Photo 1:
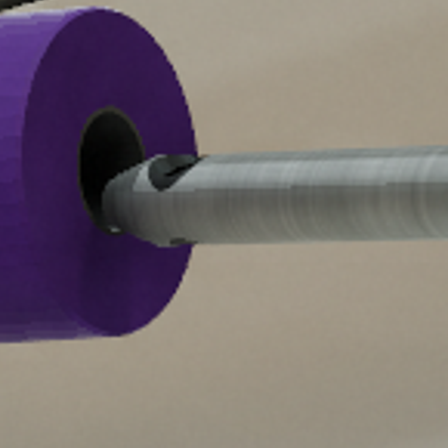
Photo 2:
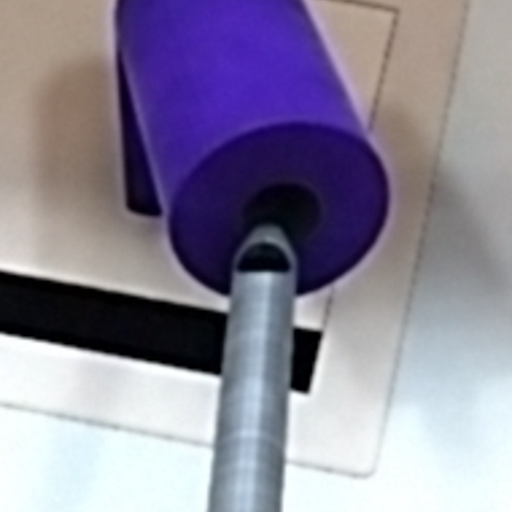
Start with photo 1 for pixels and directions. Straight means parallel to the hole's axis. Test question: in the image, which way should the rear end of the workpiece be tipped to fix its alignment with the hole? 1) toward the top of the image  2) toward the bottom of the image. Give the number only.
1
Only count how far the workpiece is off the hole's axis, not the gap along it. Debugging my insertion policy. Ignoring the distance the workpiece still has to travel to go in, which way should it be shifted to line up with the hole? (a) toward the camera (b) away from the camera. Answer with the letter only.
b
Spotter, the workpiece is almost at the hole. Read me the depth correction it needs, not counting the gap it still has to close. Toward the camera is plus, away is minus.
-1.2 mm
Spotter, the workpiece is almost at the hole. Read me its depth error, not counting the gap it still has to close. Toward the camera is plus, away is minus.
+1.2 mm
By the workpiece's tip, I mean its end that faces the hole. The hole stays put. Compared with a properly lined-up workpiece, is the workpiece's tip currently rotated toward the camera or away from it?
The tip is rotated 15° away from the camera.
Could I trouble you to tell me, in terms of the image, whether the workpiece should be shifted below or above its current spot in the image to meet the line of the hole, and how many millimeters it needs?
Above, 2.8 mm
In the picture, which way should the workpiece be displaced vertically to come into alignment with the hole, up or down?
Up
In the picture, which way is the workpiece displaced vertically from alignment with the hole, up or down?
Down
